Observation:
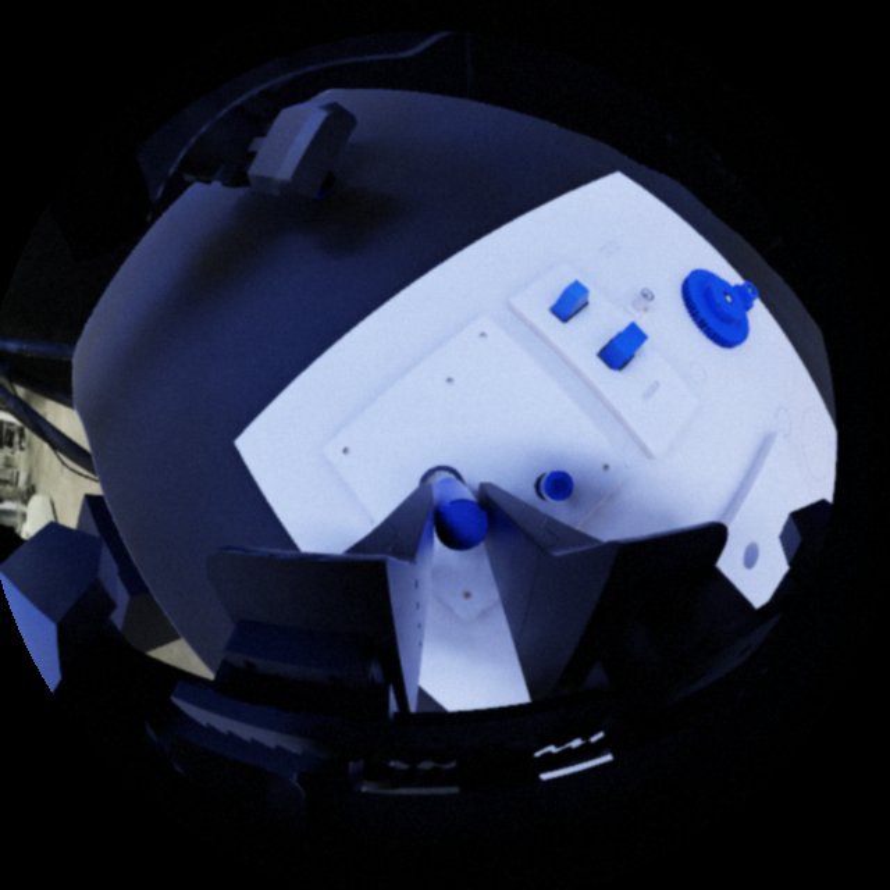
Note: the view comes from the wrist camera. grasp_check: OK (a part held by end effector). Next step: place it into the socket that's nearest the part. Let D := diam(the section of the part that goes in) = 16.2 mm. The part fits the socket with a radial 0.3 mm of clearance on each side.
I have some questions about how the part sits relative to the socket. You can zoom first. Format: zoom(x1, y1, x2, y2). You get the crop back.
zoom(380, 440, 520, 580)
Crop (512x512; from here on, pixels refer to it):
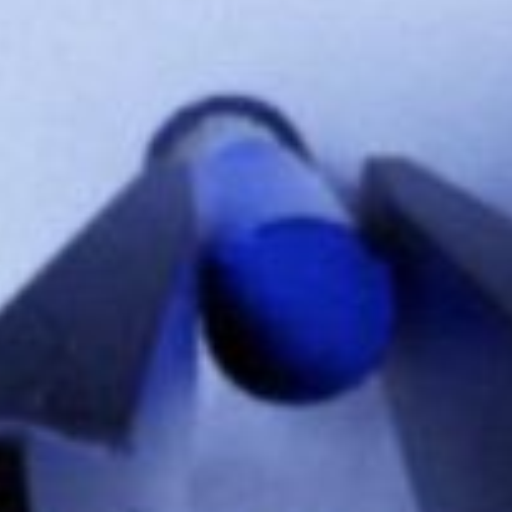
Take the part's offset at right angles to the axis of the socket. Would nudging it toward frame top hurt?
No
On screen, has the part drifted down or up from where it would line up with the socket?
Down
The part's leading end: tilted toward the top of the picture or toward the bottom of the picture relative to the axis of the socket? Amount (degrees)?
10.4° up
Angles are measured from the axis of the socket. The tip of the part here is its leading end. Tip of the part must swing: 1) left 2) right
2
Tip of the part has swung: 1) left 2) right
1
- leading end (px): (253, 203)
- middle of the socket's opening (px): (226, 182)
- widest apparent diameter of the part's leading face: 132 px
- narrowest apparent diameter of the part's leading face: 128 px
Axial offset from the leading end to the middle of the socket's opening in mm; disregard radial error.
Unclear from nearly end-on: about 0 to 12 mm. A side view would settle it.
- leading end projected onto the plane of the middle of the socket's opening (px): (255, 203)
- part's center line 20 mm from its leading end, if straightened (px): (243, 203)
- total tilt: 12.8°
